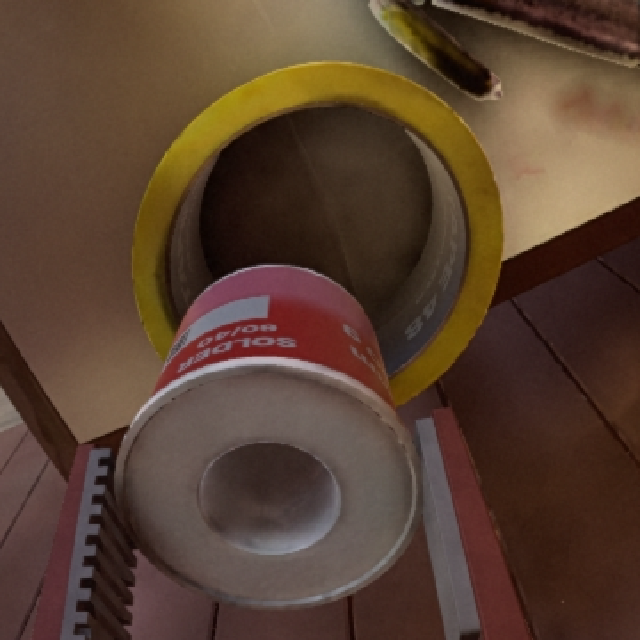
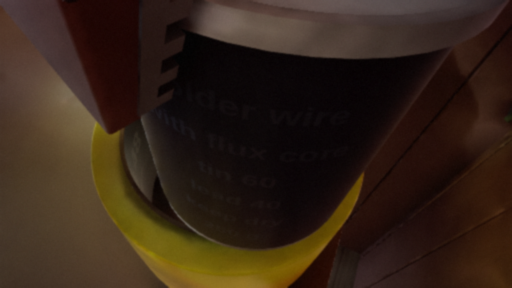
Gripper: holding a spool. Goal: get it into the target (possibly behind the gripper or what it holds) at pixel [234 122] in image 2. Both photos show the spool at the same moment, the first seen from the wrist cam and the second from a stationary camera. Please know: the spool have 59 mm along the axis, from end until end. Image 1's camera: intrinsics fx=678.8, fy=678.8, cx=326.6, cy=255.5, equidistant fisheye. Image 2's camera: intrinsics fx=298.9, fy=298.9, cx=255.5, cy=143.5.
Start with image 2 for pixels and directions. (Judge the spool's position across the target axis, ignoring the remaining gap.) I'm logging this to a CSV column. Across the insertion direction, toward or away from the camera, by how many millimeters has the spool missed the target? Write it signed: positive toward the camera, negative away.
23
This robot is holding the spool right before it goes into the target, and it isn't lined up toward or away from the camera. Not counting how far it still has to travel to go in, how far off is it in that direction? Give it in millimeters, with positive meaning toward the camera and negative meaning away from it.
+23 mm
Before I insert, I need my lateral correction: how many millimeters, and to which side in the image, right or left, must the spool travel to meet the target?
7 mm, left
